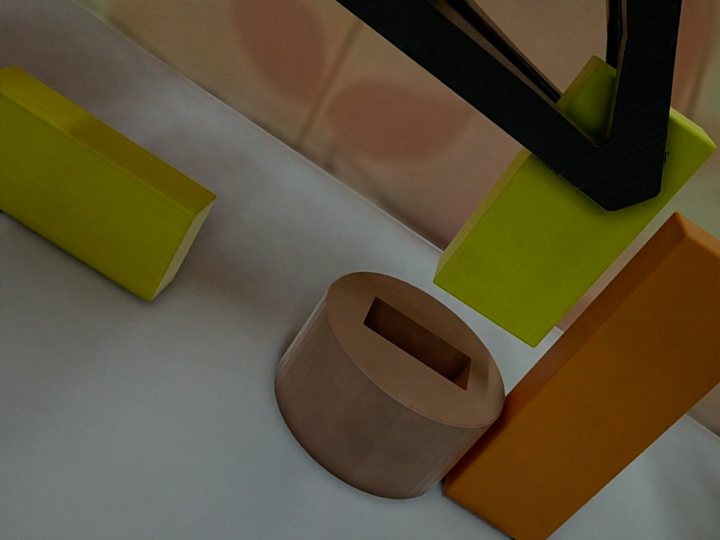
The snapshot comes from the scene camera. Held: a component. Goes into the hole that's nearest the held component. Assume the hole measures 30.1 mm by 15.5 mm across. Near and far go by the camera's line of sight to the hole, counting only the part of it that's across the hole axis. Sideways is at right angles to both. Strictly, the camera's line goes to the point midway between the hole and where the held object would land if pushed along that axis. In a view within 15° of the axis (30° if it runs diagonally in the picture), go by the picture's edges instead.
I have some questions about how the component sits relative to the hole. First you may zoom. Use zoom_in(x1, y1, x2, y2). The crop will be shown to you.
zoom_in(310, 130, 720, 540)
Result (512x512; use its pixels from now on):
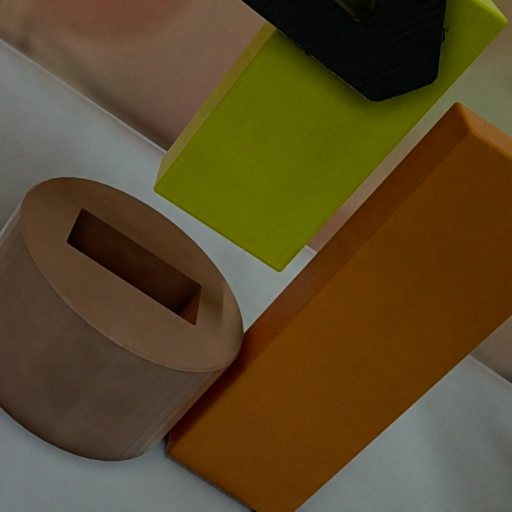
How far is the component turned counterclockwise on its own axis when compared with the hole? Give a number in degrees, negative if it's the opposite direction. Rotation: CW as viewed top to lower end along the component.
1
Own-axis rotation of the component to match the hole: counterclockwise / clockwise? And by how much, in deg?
Clockwise, 1°
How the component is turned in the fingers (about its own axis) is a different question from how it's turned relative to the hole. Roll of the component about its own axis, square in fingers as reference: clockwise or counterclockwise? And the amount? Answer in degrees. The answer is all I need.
0°
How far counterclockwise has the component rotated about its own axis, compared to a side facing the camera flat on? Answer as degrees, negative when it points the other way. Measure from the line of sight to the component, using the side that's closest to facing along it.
14
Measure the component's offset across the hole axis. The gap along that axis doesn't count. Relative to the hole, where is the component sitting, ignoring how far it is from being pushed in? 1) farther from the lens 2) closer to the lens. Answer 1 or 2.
1
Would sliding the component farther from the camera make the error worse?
Yes
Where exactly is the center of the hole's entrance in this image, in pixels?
[136, 264]
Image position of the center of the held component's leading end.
[218, 215]
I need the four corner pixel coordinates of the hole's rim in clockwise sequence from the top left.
[82, 207], [202, 285], [195, 326], [66, 242]
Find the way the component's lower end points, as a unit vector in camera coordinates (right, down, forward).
[-0.50, 0.73, 0.47]
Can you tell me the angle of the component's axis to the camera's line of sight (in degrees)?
66°
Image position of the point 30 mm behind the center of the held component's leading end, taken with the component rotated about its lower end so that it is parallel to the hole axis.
[315, 96]
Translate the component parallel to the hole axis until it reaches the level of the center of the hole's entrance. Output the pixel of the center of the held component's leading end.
[167, 278]
